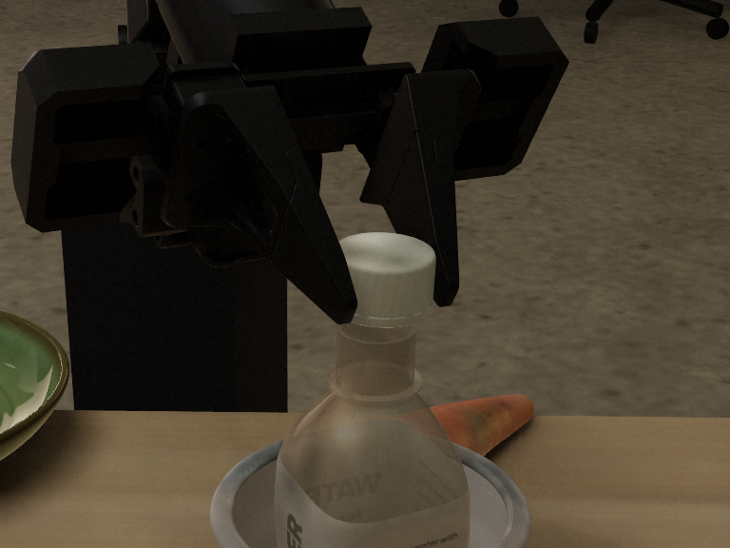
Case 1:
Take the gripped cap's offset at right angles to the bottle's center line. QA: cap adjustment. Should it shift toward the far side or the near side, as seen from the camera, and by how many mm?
Near side, 6.7 mm
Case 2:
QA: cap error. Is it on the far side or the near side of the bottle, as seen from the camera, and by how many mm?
Far side, 6.7 mm
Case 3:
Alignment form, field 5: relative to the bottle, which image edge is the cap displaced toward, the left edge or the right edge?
Right edge
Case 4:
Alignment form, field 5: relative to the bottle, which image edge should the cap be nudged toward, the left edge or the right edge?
Left edge
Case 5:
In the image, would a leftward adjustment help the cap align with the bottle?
Yes
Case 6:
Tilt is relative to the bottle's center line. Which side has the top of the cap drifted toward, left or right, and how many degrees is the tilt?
Right, 2°
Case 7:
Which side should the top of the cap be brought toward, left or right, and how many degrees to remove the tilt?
Left, 2°
